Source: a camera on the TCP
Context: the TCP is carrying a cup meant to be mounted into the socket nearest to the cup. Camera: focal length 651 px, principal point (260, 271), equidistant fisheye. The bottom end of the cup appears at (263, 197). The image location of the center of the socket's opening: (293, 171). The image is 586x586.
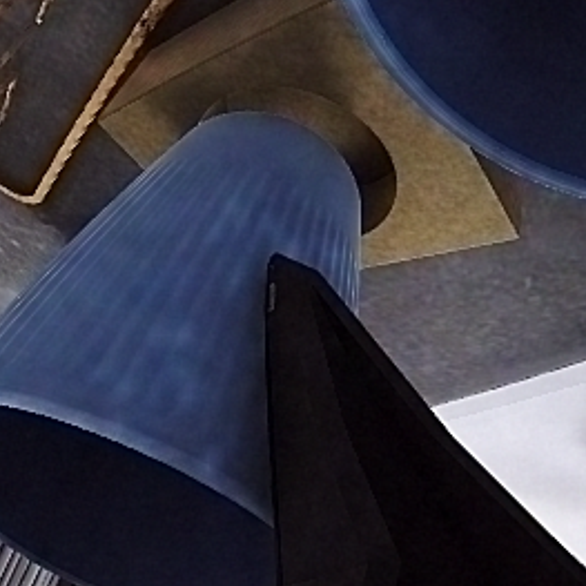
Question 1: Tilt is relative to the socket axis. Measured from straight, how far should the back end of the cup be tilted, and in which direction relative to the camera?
12°, away from the camera
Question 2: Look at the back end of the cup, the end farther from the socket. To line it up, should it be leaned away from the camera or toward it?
Away
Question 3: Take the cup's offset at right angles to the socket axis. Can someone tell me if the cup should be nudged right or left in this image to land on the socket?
It should be nudged right.
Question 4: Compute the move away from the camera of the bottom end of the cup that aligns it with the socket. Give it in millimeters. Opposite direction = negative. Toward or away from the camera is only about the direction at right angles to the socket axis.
4
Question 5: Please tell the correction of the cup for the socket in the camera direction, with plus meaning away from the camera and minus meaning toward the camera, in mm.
+4 mm
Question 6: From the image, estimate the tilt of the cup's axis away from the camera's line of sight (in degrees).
39°
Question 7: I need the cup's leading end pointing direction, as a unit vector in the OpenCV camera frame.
[0.27, -0.65, 0.71]
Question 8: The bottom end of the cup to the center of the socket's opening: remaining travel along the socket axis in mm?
18 mm
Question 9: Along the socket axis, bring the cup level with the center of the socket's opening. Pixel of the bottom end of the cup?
(282, 156)
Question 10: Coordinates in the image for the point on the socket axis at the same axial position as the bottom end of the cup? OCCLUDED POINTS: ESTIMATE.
(274, 213)
